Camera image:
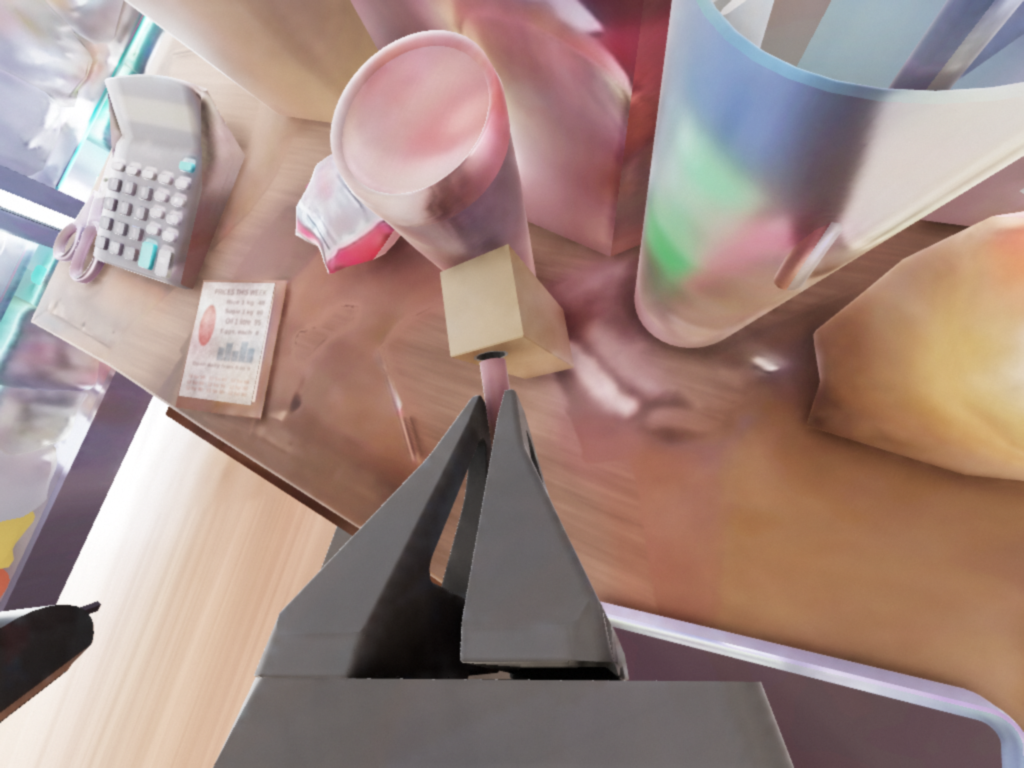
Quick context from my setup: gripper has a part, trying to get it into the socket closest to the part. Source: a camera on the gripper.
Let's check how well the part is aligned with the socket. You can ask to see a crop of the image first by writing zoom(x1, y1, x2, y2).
zoom(440, 310, 550, 420)
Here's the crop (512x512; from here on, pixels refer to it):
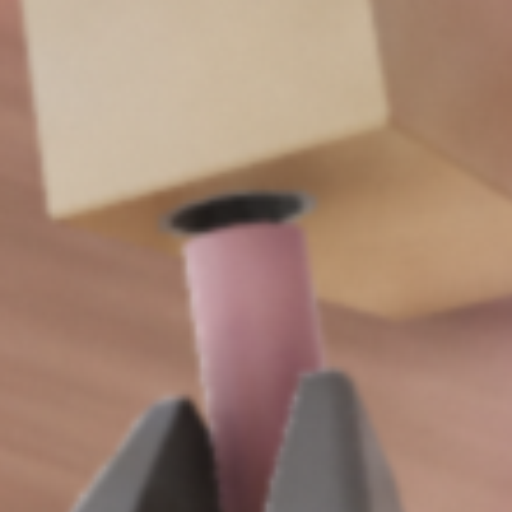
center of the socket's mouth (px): [237, 214]
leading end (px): [244, 240]
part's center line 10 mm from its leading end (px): [262, 360]
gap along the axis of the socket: 3.5 mm
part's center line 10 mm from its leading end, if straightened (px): [262, 360]
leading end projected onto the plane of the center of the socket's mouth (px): [238, 198]
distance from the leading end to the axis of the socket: 4.7 mm
